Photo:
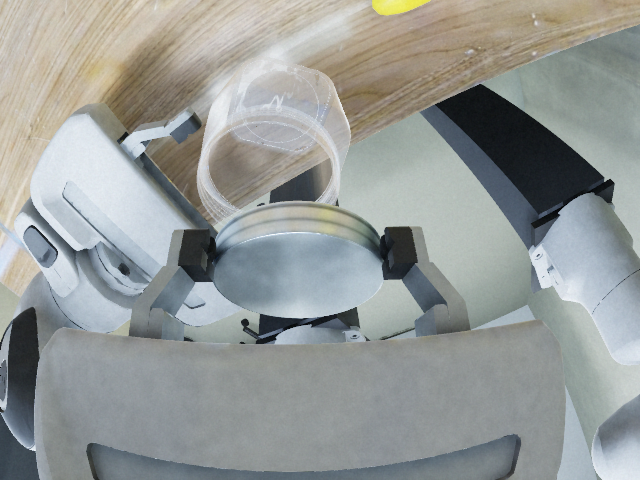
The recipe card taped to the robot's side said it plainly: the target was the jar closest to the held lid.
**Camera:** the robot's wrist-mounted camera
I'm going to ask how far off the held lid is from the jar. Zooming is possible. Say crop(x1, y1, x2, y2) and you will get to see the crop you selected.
crop(140, 0, 490, 350)
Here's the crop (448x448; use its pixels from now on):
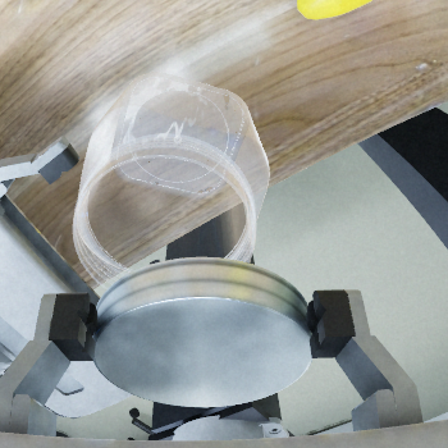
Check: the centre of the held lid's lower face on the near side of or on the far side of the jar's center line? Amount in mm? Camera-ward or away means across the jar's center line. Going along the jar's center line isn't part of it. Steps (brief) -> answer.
Leading end at (202, 331), jar at (163, 241)
Gap along the axis ≈ 30.0 mm
Pushed straight on, it lands at (201, 281)
Its miss has a component of 38.9 px to the far side
Scale that way ≈ 1.88 px/mm
Offset = 38.9 / 1.88 = 20.7 mm
So: far side, 20.7 mm
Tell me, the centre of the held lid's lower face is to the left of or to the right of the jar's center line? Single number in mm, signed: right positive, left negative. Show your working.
Leading end at (202, 331), jar at (163, 241)
Gap along the axis ≈ 30.0 mm
Pushed straight on, it lands at (201, 281)
Its miss has a component of 40.4 px right
Scale that way ≈ 2.35 px/mm
Offset = 40.4 / 2.35 = 17.2 mm
So: 17.2
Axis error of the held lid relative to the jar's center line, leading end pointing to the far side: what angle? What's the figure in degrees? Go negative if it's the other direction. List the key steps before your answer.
If it were straight, the held lid would be seen about 47° from end-on
It's seen about 57° from end-on
Its rear end leans 57 - 47 = 10° to the far side, so its leading end points to the near side
So: -10
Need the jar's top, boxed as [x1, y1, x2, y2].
[72, 154, 255, 308]
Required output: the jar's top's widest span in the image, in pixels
184 px
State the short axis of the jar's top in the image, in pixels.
153 px
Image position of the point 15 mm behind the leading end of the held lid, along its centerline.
(202, 366)
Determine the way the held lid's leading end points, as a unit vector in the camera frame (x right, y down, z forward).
[-0.04, -0.80, 0.60]
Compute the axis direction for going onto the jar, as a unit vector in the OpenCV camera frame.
[-0.06, -0.69, 0.72]
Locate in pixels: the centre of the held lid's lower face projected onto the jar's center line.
(157, 289)
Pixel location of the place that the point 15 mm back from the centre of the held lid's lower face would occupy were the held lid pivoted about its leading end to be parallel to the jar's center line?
(203, 362)
